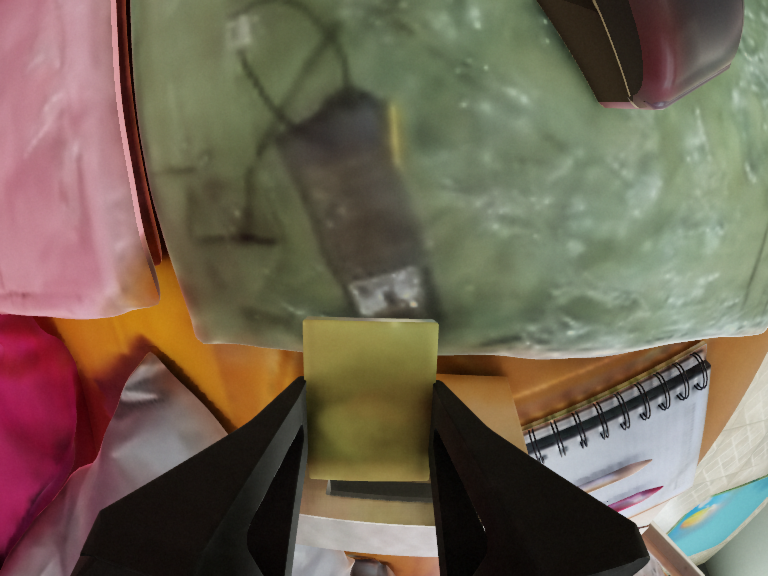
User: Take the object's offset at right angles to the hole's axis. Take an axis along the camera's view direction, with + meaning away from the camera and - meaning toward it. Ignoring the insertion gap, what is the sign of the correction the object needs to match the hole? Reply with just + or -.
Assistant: +
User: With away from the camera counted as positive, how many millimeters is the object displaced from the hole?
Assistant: -2.9 mm
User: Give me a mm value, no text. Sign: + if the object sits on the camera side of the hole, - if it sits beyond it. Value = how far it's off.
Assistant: 2.9
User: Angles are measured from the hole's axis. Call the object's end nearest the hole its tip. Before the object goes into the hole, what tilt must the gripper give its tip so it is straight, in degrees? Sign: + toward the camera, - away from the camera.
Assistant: -23.4°
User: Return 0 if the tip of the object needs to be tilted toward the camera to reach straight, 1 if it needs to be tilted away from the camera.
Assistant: 1
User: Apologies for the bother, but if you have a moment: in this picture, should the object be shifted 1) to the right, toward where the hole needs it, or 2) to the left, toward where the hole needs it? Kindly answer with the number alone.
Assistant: 1
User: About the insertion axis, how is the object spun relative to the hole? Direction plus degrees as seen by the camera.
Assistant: CCW 5.1°
